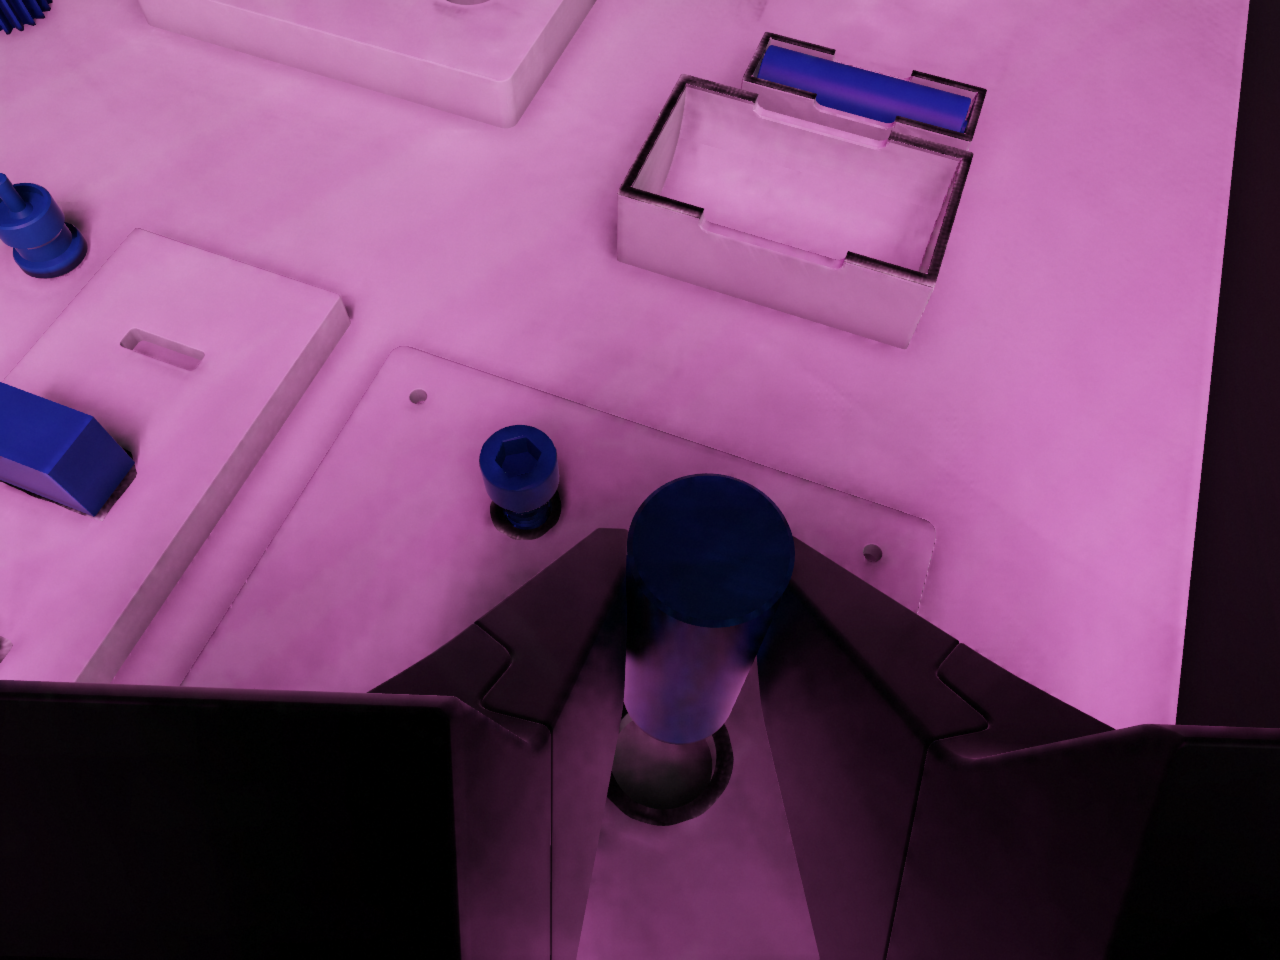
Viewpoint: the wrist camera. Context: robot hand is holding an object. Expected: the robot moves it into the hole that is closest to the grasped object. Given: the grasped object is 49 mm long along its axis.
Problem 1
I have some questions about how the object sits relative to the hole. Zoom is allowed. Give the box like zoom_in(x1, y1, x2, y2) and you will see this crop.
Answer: zoom_in(490, 510, 880, 900)
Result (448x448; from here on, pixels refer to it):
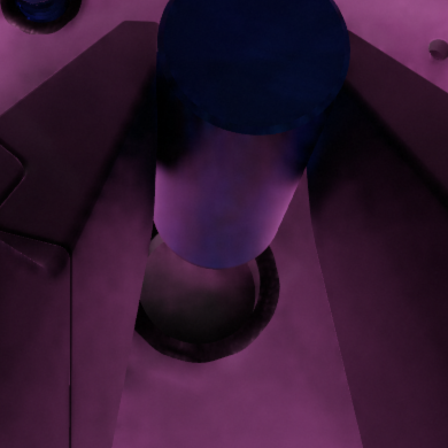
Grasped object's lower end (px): (216, 204)
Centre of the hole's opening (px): (198, 279)
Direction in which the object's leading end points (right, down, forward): [-0.03, 0.47, 0.88]

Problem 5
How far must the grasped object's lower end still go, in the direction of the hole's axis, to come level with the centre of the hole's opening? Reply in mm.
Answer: Can't tell exactly when looking along the axis: roughly 9 to 25 mm. A side view would settle it.
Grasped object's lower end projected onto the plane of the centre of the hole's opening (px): (207, 247)

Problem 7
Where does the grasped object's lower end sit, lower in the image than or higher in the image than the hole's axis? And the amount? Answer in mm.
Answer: Higher, 4.5 mm

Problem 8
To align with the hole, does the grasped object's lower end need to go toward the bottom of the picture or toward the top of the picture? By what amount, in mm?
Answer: Down, 4.5 mm

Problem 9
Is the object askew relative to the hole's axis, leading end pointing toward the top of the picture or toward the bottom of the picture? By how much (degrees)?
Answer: Up, 1 degree

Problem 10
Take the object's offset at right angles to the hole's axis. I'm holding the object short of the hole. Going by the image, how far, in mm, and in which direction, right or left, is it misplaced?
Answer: 1.3 mm, right

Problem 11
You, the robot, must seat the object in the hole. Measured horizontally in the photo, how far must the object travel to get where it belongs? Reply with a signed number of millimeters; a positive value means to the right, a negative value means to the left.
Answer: -1.3 mm

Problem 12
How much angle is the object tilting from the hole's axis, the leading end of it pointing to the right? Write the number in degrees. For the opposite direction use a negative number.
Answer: 0
